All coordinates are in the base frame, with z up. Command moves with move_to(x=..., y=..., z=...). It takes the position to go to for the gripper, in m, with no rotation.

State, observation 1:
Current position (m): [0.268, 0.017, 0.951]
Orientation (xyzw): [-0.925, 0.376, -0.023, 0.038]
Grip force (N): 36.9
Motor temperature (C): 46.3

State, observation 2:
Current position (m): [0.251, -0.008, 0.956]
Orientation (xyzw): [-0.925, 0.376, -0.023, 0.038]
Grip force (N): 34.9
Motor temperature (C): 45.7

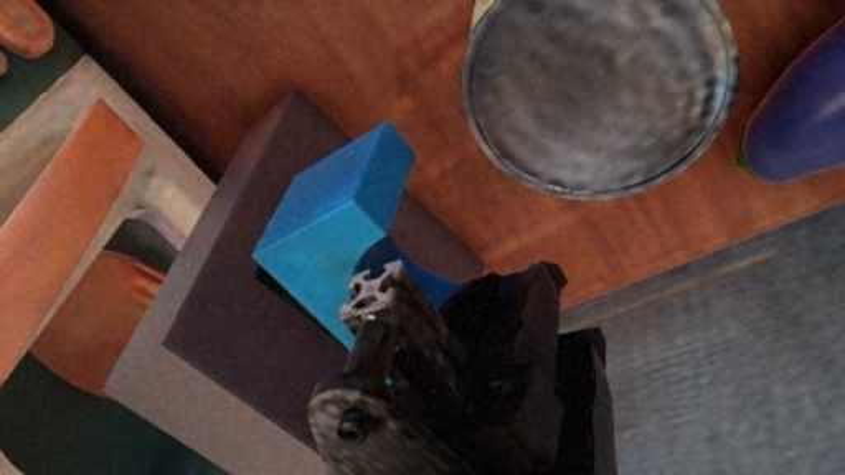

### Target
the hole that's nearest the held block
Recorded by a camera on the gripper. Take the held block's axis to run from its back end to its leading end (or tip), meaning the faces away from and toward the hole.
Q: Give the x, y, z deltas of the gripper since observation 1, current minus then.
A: [-0.017, -0.025, 0.005]
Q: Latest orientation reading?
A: [-0.925, 0.376, -0.023, 0.038]
